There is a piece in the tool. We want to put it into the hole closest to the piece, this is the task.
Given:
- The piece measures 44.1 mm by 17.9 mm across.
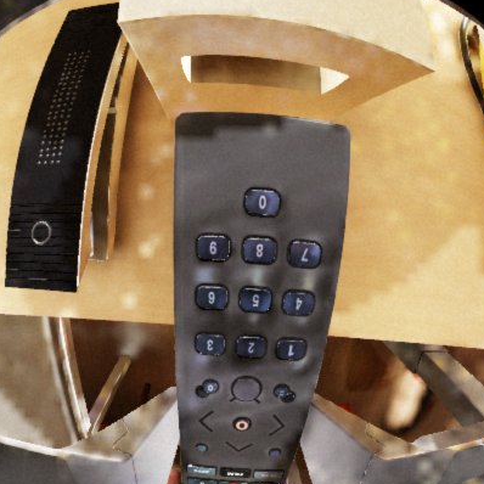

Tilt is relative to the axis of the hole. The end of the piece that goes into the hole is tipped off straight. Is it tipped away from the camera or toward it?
away
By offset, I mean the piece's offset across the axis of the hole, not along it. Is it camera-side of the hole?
Yes.
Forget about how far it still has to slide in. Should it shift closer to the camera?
No
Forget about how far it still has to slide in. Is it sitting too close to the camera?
Yes
